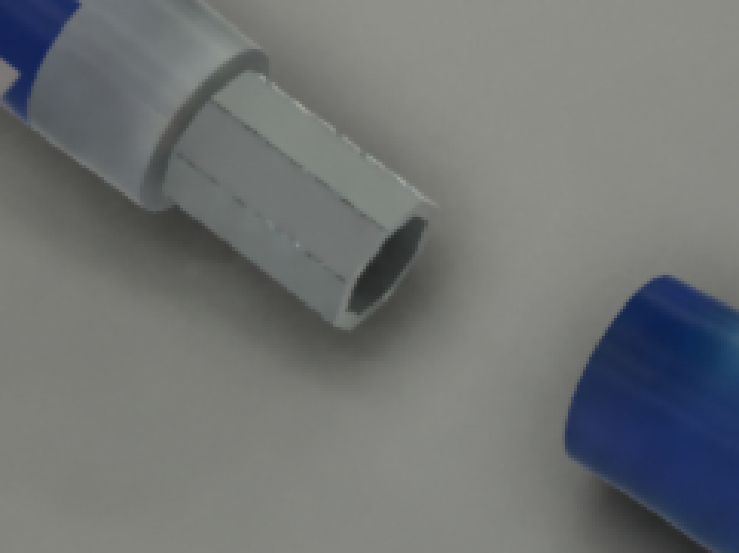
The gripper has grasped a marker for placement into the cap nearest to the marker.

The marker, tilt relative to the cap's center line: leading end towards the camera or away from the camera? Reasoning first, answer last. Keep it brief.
Leading end at (387,265)
30 mm back along its center line: (105,53)
If it were straight, that would be at (98,102)
The difference has a component of 23.7 px towards the camera
At about 6.05 px/mm, that's 23.7 / 6.05 = 3.9 mm
Its rear end leans asin(3.9 / 30) = 7° that way, so its leading end points away from the camera
Answer: Away

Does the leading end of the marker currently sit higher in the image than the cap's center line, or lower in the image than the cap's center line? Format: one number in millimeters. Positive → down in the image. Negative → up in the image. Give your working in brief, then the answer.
Leading end at (387,265), cap at (623,368)
Gap along the axis ≈ 21.0 mm
Pushed straight in, it lands at (611,392)
Its miss has a component of 26.7 px down in the image
Scale that way ≈ 13.35 px/mm
Offset = 26.7 / 13.35 = 2.0 mm
Answer: 2.0
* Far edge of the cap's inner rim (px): (648,383)
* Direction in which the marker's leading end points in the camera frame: [0.76, 0.55, -0.35]
